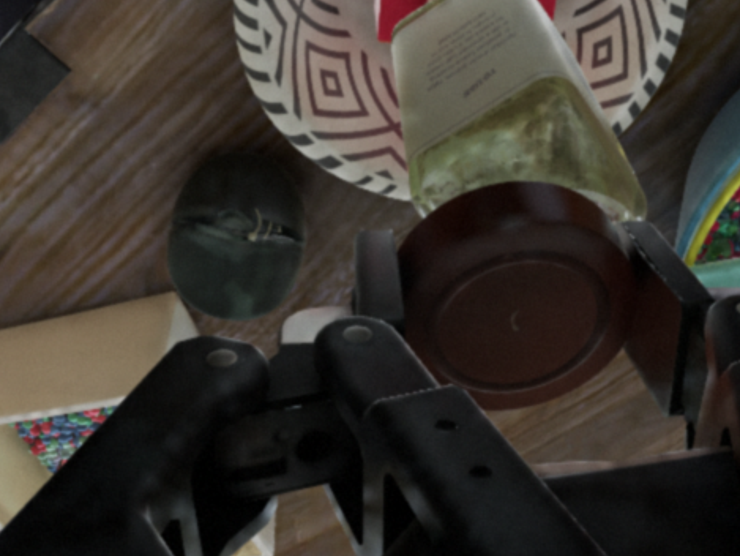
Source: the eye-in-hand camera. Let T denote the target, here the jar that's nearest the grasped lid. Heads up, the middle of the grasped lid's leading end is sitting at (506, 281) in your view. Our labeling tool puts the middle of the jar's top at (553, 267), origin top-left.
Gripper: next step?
Move the grasped lid 9.4 mm right and 9.3 mm to the far side. Then push it straight on.
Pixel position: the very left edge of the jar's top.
(460, 293)
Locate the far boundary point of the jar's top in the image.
(569, 331)
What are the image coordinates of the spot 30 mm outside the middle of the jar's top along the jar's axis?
(585, 374)
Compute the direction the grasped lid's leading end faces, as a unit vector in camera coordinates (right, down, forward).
[-0.04, -0.46, 0.89]
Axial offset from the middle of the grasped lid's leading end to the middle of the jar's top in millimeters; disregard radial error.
10.6 mm
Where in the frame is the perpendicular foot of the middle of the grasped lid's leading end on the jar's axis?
(564, 302)
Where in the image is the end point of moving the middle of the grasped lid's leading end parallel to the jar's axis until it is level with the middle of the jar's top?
(498, 246)
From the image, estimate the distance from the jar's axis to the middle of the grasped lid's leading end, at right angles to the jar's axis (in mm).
13.2 mm
